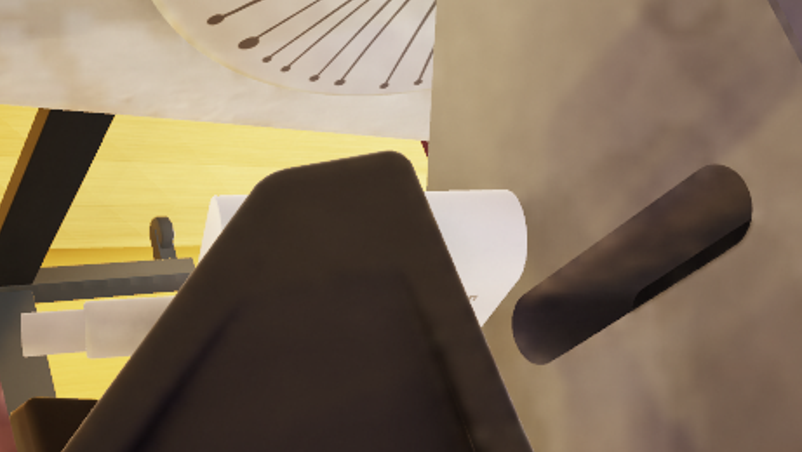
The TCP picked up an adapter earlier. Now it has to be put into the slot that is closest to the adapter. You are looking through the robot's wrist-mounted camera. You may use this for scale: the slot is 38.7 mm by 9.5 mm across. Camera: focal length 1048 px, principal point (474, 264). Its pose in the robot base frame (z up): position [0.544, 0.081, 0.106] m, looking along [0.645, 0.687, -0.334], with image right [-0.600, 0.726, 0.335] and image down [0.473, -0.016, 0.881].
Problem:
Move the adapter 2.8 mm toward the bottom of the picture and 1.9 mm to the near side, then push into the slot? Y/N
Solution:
No. That move goes the wrong way. Swing the adapter's tail end 22° to the near side, pivoting on its leading end. Move the adapter 2.8 mm toward the top of the picture and 1.9 mm to the near side. Then slide it straight in.
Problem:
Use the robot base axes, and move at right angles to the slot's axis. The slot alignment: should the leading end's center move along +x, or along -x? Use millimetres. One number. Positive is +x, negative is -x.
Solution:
-2.9
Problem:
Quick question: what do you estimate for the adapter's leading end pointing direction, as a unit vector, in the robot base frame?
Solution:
[-0.34, 0.93, 0.15]
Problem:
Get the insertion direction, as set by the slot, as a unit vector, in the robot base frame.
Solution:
[0.00, 1.00, 0.00]
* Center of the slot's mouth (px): (619, 272)
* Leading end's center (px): (460, 306)
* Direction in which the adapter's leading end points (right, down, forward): [0.93, -0.04, 0.37]
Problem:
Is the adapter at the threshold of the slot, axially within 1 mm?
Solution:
No
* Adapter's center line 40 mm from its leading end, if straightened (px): (72, 328)
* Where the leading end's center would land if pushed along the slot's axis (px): (607, 297)
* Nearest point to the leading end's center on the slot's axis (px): (471, 277)
